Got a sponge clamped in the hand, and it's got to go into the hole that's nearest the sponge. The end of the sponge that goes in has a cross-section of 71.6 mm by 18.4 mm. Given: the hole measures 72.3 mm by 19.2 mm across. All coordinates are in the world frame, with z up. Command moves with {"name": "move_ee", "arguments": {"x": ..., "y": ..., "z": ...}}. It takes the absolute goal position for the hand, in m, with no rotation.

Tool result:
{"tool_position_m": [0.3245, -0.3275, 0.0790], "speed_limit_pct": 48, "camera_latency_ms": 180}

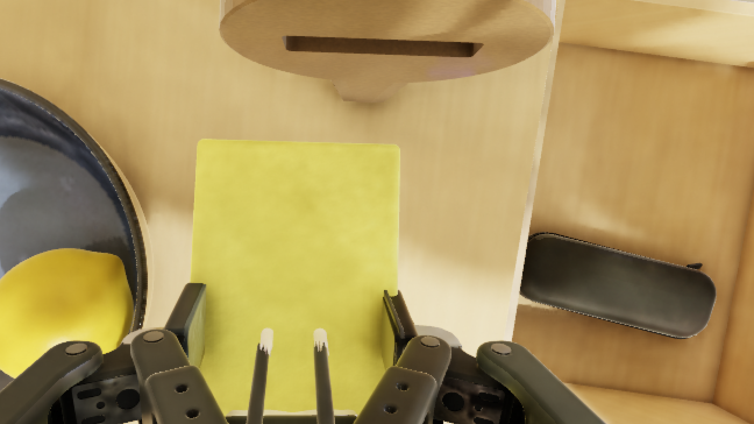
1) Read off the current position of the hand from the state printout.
[0.3245, -0.3275, 0.0790]
